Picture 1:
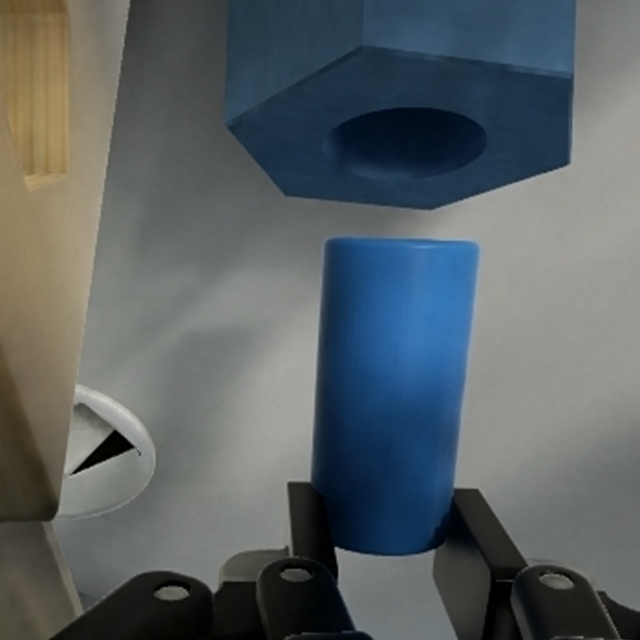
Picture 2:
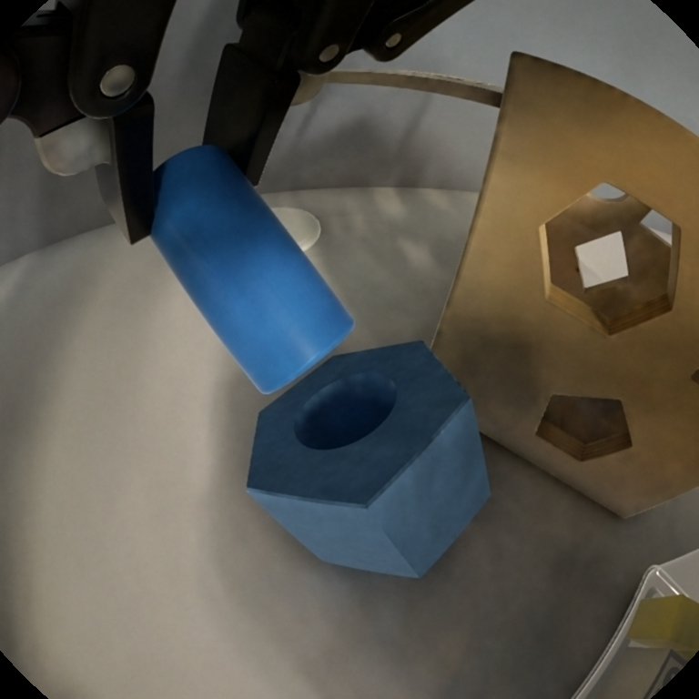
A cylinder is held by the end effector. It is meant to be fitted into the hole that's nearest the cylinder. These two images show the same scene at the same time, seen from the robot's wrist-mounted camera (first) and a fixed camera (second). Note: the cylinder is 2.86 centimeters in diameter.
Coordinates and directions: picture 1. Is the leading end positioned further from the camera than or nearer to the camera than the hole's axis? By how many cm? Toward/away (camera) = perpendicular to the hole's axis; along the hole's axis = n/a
0.2 cm further
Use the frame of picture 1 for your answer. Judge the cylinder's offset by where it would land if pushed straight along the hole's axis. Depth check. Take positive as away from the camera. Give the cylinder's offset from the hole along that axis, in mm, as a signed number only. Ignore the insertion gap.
+2
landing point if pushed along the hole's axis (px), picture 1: (404, 152)
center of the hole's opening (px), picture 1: (403, 147)
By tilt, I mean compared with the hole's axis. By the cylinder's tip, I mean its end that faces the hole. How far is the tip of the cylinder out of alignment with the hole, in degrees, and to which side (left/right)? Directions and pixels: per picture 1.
3 degrees, right
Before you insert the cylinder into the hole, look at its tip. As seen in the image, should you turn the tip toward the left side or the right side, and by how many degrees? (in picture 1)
The left side, 3 degrees
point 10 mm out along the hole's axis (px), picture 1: (401, 202)
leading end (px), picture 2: (309, 358)
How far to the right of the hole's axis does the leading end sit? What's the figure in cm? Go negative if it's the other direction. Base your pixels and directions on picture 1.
0.0
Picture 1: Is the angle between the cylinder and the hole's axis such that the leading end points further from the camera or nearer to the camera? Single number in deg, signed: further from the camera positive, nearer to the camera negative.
-19
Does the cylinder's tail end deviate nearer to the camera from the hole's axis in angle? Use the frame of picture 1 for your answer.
no
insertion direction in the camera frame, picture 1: [0.03, -1.00, 0.01]
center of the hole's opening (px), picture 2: (343, 407)
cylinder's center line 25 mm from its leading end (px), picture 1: (390, 374)
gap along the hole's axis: 1.6 cm
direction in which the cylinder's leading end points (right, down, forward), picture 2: [0.59, 0.79, 0.16]
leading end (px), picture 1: (401, 238)
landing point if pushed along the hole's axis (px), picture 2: (336, 407)
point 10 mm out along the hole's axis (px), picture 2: (327, 377)
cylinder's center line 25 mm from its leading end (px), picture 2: (247, 277)
